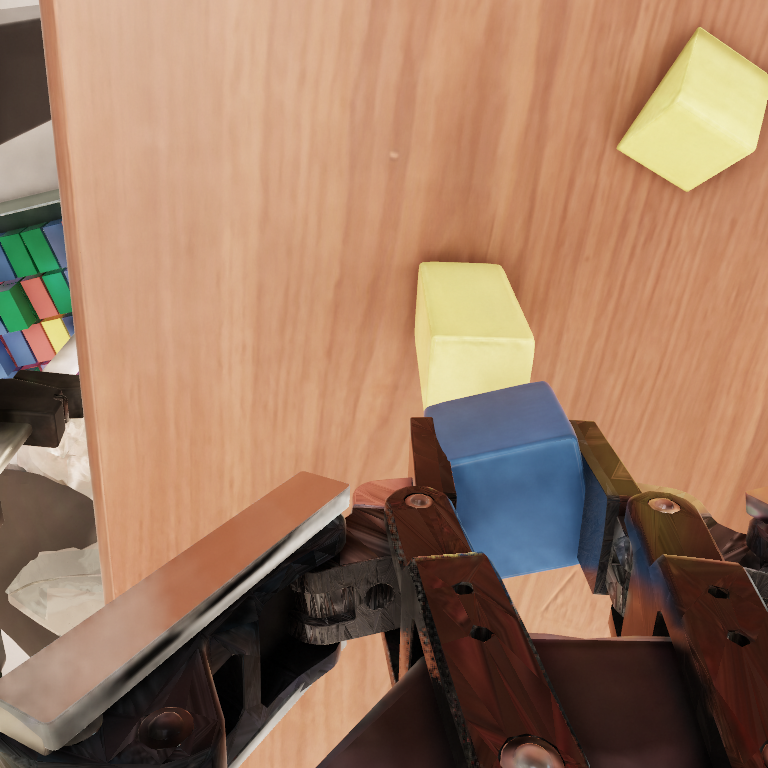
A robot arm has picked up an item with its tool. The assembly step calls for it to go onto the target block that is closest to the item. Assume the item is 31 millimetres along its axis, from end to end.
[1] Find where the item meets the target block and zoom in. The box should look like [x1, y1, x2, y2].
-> [250, 260, 660, 670]
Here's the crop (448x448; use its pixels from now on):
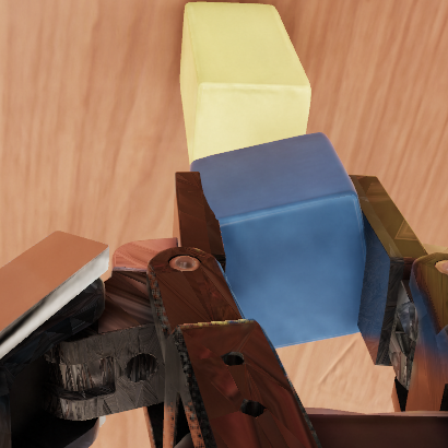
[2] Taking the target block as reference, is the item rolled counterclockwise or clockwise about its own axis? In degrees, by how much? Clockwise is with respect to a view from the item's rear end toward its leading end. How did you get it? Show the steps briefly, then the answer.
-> Across its leading end, its midline runs from (200, 218) to (335, 190)
Matched to the target block, that would run from (199, 201) to (336, 207)
So it's rolled about 16° counterclockwise
So: 16° counterclockwise
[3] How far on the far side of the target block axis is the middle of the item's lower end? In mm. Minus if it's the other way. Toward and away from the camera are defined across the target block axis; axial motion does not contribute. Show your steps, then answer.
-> Leading end at (267, 204), target block at (250, 136)
Gap along the axis ≈ 34.1 mm
Pushed straight on, it lands at (247, 128)
Its miss has a component of 8.0 px toward the camera
Scale that way ≈ 3.35 px/mm
Offset = 8.0 / 3.35 = 2.4 mm
So: -2.4
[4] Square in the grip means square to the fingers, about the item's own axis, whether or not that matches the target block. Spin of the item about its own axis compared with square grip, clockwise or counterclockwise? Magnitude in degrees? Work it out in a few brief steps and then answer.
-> Across its leading end, its midline runs from (200, 218) to (335, 190)
Square in the fingers, that would run from (199, 202) to (336, 206)
So it's rolled about 15° counterclockwise
So: 15° counterclockwise
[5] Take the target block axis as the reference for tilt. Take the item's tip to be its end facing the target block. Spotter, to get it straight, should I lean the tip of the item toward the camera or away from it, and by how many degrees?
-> Toward the camera, 8°
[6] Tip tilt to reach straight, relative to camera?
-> 8° toward the camera.
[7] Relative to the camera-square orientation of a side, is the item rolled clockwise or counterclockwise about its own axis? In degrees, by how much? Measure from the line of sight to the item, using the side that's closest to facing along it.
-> 4° clockwise
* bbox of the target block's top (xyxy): [190, 83, 314, 185]
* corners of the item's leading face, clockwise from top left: (186, 157), (325, 127), (345, 249), (214, 275)
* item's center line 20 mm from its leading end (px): (280, 251)
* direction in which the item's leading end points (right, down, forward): [0.01, -0.38, 0.93]
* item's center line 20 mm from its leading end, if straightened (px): (282, 262)
